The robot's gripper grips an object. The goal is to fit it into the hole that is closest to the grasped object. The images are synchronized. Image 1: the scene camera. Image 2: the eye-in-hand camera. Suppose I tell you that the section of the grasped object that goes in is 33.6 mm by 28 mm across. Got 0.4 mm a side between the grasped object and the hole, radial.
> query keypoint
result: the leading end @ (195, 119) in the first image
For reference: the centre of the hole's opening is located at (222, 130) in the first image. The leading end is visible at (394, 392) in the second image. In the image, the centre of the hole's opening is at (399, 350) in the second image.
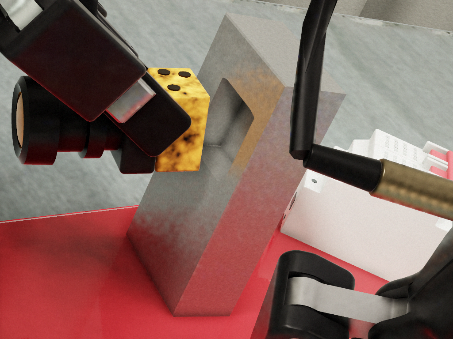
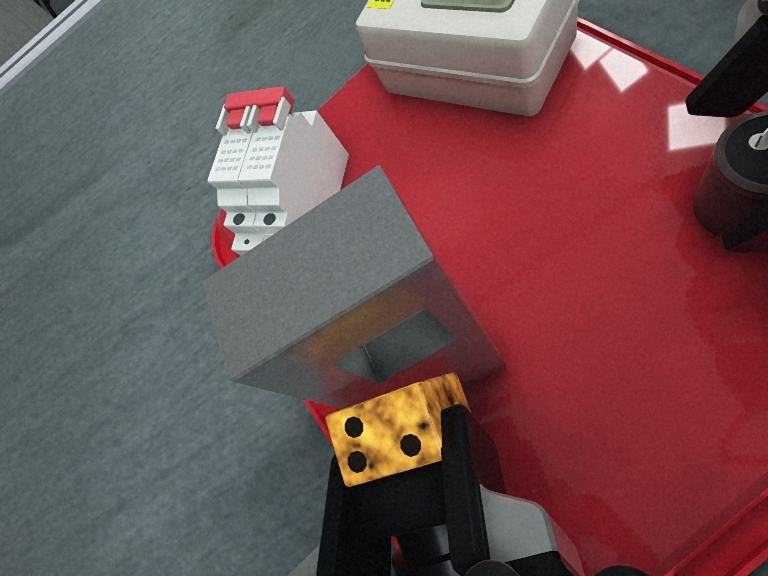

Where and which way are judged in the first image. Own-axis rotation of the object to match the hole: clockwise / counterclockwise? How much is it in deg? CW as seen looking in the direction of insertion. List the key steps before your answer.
Across its leading end, its midline runs from (190, 156) to (200, 81)
Matched to the hole, that would run from (188, 152) to (202, 84)
So it's rolled about 9° counterclockwise
Answer: 9 degrees clockwise
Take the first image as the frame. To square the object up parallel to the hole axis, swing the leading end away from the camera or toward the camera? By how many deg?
15 degrees away
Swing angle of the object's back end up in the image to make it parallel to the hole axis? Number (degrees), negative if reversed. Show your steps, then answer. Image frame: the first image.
Leading end at (195, 119)
50 mm back along its center line: (71, 119)
If it were straight, that would be at (83, 107)
The difference has a component of 13.1 px down in the image
At about 2.63 px/mm, that's 13.1 / 2.63 = 5.0 mm
Its back end leans asin(5.0 / 50) = 6° that way, so its leading end points up in the image
Answer: 6
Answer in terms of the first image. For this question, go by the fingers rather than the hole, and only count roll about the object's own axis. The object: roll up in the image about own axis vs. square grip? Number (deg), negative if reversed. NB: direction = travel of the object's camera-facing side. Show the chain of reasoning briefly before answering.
Across its leading end, its midline runs from (190, 156) to (200, 81)
Square in the fingers, that would run from (190, 156) to (200, 81)
So it's rolled about 0°
Answer: 0
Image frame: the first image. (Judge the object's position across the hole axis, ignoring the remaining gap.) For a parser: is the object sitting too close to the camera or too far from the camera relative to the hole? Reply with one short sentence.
It is too far from the camera.
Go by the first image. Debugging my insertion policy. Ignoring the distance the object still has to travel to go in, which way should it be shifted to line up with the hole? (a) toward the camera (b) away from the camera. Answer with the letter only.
a
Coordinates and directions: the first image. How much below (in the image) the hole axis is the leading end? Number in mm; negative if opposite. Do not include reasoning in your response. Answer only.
-3.4
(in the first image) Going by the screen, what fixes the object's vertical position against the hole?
Bring it lower
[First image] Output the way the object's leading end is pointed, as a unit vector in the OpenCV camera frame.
[0.94, -0.02, 0.33]
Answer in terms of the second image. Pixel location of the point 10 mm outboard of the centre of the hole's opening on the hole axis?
(414, 381)
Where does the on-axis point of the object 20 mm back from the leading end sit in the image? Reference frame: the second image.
(419, 464)
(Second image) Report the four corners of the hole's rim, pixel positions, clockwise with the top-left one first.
(329, 363), (425, 306), (456, 339), (379, 384)
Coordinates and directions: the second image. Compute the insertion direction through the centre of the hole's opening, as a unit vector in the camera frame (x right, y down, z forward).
[-0.40, -0.79, 0.47]
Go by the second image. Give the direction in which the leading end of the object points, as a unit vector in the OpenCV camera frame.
[-0.32, -0.92, 0.24]
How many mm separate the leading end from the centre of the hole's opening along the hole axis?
9.9 mm
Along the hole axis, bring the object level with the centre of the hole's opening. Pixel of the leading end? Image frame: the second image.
(380, 361)
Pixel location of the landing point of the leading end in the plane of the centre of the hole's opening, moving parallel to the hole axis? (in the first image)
(215, 121)
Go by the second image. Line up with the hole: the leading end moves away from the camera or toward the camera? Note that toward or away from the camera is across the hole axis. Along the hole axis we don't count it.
toward
